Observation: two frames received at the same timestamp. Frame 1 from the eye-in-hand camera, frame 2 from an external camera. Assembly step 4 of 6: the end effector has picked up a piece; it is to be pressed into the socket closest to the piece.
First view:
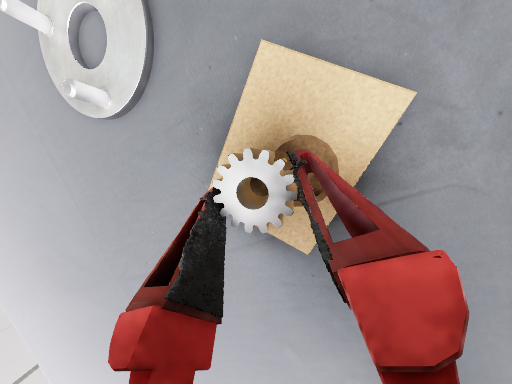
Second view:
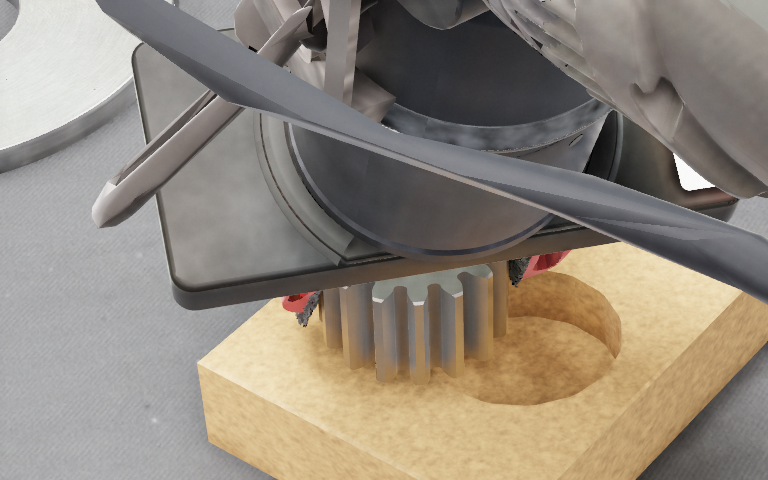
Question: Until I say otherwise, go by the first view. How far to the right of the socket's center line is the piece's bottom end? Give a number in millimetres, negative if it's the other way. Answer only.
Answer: -22
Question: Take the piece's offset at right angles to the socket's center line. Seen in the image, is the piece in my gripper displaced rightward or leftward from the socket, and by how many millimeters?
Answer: Leftward, 22 mm
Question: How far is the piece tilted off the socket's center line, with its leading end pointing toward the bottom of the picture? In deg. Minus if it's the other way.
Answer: -1.9
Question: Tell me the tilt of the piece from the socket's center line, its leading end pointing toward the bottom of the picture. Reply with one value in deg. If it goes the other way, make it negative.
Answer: -1.9
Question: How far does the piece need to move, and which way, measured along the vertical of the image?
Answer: 7 mm toward the top
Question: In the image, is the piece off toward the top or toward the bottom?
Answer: Bottom
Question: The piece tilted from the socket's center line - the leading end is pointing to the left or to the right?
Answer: left
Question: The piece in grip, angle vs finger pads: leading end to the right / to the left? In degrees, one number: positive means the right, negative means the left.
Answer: 0.0
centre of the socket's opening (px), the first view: [298, 172]
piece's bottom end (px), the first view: [261, 184]
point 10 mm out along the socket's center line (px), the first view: [299, 173]
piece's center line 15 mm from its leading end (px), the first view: [256, 189]
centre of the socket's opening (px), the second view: [520, 334]
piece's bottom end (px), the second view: [414, 318]
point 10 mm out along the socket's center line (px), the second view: [519, 301]
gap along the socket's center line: 8 mm
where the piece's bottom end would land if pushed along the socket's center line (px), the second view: [416, 344]
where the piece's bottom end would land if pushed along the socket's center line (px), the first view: [264, 182]
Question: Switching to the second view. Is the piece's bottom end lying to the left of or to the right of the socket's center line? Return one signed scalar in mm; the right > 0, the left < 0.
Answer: -24
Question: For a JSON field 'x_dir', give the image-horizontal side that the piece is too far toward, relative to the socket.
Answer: left
